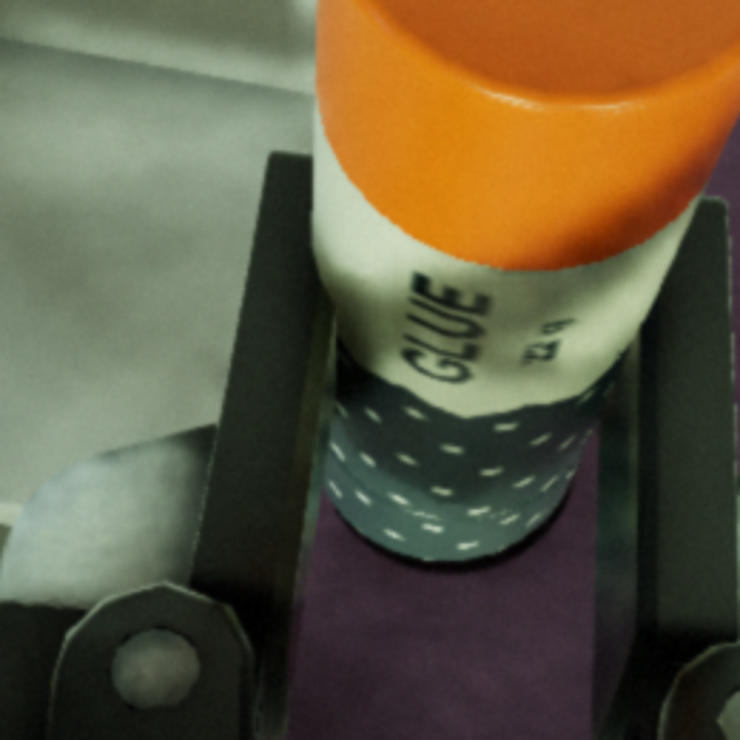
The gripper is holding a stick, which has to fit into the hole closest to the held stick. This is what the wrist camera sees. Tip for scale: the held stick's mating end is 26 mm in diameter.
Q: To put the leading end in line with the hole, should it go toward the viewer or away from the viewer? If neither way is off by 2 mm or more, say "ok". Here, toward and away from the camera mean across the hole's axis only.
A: away
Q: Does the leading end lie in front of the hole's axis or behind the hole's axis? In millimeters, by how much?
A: in front, 4 mm
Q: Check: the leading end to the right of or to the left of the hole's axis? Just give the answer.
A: left
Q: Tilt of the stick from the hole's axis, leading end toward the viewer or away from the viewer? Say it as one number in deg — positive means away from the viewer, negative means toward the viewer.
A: -1
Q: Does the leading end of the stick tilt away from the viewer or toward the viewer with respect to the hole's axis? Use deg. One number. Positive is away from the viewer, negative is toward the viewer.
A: -1
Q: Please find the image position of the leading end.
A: (445, 427)
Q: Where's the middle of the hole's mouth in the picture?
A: (449, 442)
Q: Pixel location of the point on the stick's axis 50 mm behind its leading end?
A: (484, 217)
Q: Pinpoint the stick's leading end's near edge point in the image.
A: (423, 562)
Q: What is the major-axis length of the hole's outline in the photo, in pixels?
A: 264 px
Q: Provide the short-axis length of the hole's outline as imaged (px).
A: 254 px
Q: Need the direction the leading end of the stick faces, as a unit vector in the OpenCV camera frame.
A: [-0.11, 0.45, 0.89]
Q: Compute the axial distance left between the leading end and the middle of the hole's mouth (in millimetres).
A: 17 mm
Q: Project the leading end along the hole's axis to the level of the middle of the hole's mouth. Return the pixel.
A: (438, 476)
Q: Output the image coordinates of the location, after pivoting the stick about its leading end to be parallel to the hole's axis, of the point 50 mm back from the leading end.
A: (476, 225)
